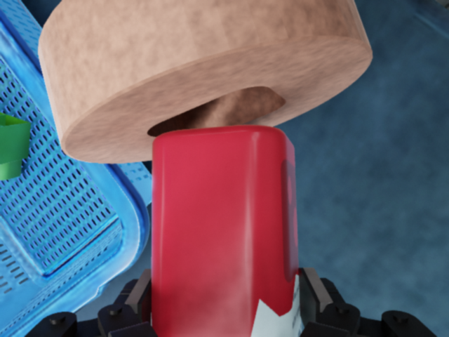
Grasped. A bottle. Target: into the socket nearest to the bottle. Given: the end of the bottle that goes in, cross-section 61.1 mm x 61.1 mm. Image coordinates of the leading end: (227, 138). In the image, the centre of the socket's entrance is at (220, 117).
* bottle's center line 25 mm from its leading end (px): (227, 189)
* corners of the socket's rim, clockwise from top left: (133, 133), (259, 80), (291, 104), (195, 142)
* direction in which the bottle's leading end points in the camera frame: [-0.02, -0.99, 0.11]
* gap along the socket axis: 11.8 mm
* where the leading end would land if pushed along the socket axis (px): (220, 115)

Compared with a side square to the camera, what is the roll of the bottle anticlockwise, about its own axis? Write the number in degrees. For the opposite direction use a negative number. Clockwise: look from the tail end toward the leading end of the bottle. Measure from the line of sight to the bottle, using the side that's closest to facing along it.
16.3

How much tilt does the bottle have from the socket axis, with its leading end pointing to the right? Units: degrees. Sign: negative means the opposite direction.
15.7

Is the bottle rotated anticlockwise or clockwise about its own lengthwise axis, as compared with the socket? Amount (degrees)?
clockwise, 6.1 degrees
